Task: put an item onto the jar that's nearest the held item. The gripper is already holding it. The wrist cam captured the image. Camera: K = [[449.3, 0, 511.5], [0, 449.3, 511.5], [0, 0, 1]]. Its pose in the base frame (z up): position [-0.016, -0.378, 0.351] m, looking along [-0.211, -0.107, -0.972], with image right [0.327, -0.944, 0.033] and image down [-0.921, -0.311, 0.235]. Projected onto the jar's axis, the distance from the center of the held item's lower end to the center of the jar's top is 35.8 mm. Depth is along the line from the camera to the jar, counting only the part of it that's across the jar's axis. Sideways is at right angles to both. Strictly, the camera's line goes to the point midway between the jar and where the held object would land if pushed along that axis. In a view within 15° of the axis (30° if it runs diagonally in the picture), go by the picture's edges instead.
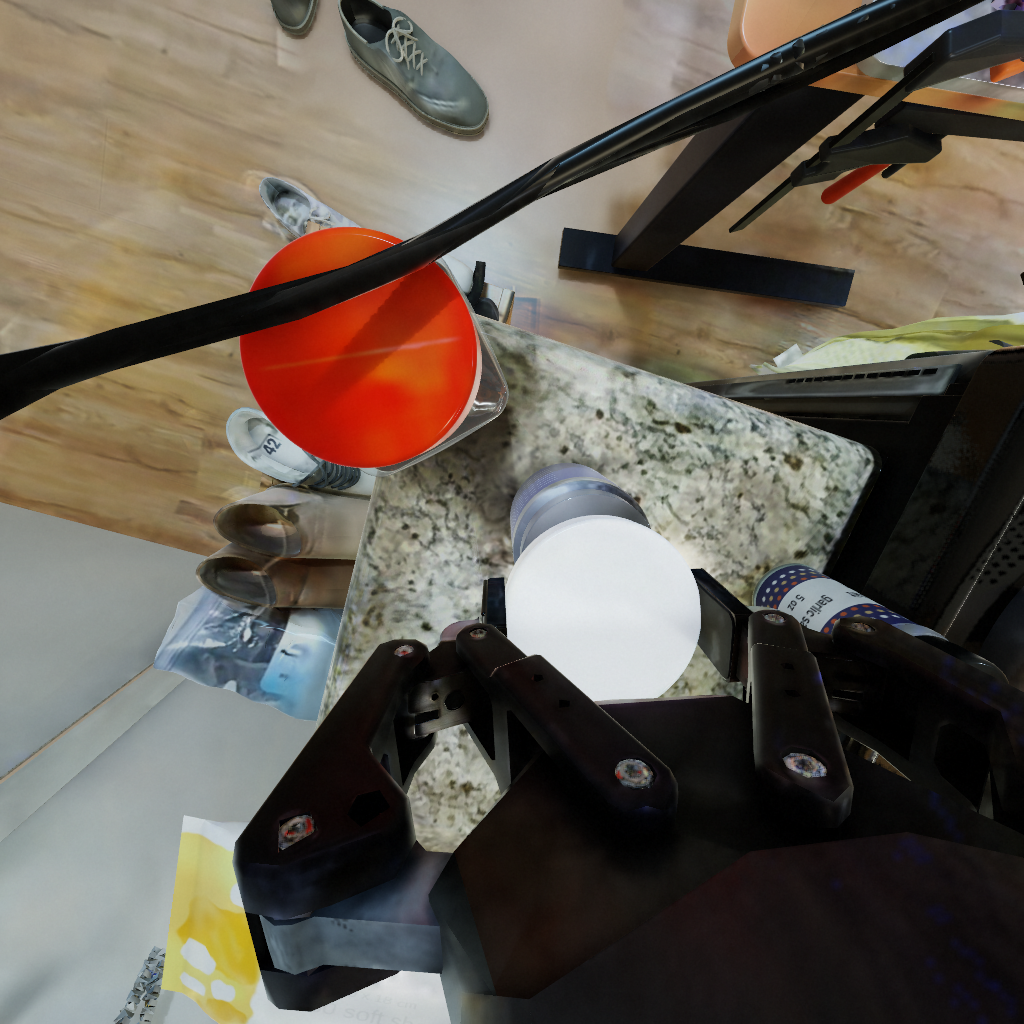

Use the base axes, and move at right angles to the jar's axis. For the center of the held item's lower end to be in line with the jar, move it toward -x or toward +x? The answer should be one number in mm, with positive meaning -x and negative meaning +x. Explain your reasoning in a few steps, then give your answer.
Move to the right ≈ 6.1 mm, along [0.74, -0.68, 0.00]
Move further from the camera ≈ -2.0 mm, along [-0.68, -0.74, 0.00]
x: 6.1 × 0.74 + -2.0 × -0.68 = 5.9 mm
Final answer: -5.9
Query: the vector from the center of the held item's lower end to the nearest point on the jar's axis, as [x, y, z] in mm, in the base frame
[5.9, -2.7, 0.0]
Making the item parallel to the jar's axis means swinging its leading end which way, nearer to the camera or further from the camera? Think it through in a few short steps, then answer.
If it were straight, the item would be seen about 28° from end-on
It's seen about 18° from end-on
Its tail end leans 28 - 18 = 10° nearer to the camera, so its leading end points further from the camera
Final answer: nearer
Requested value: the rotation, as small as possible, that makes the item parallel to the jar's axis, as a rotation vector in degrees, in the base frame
[5, -10, 0]
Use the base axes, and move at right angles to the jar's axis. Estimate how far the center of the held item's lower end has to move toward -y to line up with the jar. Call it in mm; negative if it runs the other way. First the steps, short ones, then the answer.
Move to the right ≈ 6.1 mm, along [0.74, -0.68, 0.00]
Move further from the camera ≈ -2.0 mm, along [-0.68, -0.74, 0.00]
y: 6.1 × -0.68 + -2.0 × -0.74 = -2.7 mm
Final answer: +2.7
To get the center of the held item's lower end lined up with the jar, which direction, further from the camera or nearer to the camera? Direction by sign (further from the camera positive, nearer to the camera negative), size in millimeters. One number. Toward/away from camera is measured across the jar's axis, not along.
-2.0
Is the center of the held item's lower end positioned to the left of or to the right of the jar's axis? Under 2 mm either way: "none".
left
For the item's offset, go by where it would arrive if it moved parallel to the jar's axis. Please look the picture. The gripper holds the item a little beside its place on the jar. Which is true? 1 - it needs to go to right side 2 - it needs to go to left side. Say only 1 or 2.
1
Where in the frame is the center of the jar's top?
[589, 561]
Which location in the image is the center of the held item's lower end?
[596, 609]
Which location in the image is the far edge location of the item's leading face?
[641, 690]
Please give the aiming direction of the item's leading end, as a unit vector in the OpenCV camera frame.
[-0.01, -0.05, 1.00]
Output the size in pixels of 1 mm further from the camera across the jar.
2.2
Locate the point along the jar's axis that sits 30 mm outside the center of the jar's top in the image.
[605, 589]
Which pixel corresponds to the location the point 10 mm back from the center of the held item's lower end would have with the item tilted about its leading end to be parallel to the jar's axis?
[603, 622]
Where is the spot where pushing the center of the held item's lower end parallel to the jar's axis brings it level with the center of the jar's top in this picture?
[578, 571]
